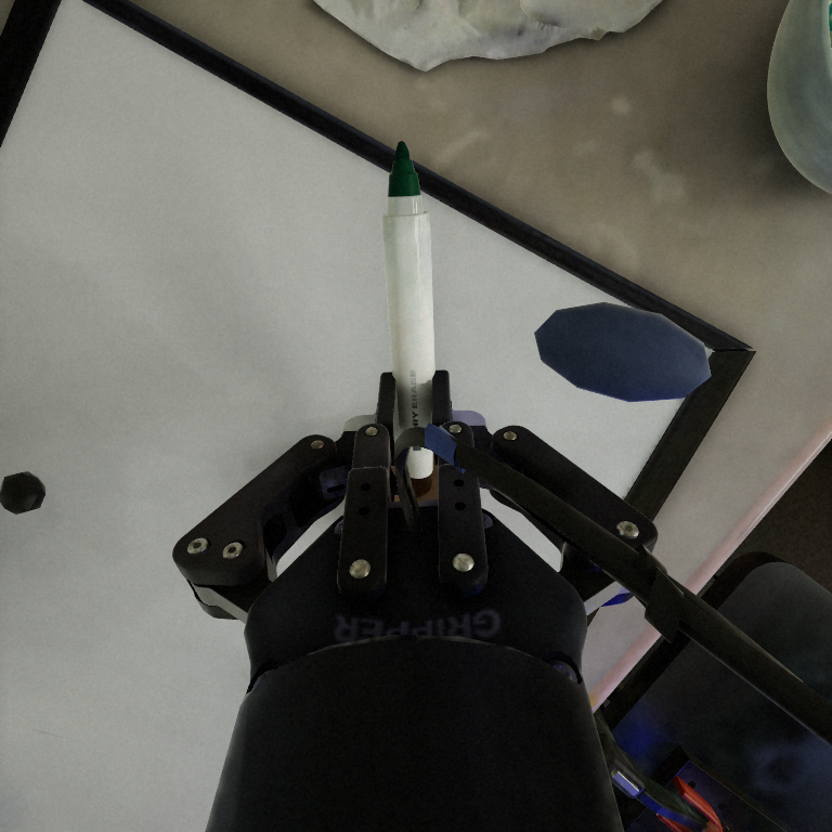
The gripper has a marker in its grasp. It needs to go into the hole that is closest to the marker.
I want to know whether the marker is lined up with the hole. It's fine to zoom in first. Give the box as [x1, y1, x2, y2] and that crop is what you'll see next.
[350, 330, 550, 530]
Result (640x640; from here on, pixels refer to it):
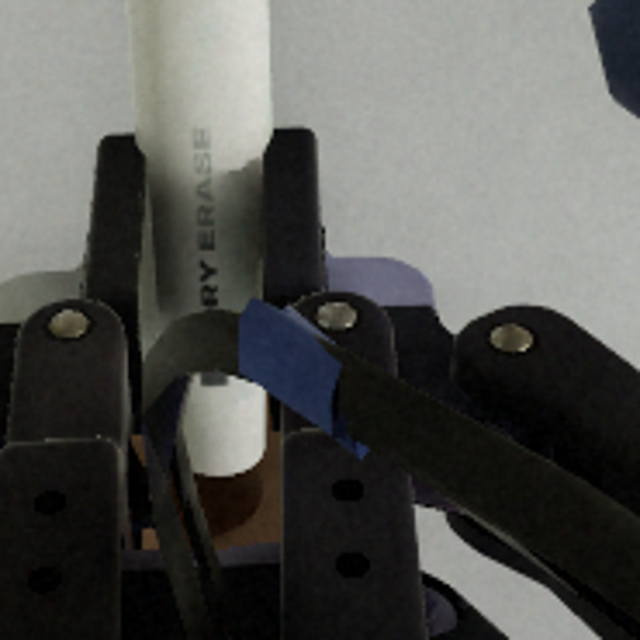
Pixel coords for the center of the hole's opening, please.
(196, 491)
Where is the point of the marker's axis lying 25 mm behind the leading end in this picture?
(212, 304)
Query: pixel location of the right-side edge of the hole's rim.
(263, 486)
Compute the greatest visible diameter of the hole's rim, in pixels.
134
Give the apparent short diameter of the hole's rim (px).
91
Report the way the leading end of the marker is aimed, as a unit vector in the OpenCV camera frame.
[0.05, 0.88, 0.47]
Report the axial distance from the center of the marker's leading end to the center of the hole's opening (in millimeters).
7.0
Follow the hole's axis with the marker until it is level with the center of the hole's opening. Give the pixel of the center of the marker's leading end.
(222, 488)
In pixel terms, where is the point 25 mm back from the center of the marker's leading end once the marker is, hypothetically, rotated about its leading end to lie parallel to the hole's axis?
(212, 315)
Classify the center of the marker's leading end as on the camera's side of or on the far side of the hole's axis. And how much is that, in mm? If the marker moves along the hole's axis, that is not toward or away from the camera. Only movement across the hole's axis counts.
0.2 mm to the far side
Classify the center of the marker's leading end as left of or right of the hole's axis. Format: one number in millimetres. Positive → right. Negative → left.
3.9
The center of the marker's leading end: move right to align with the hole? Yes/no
no
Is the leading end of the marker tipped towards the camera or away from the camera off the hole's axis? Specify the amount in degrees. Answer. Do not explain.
6.1 degrees towards
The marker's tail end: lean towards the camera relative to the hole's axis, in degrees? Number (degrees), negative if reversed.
-6.1
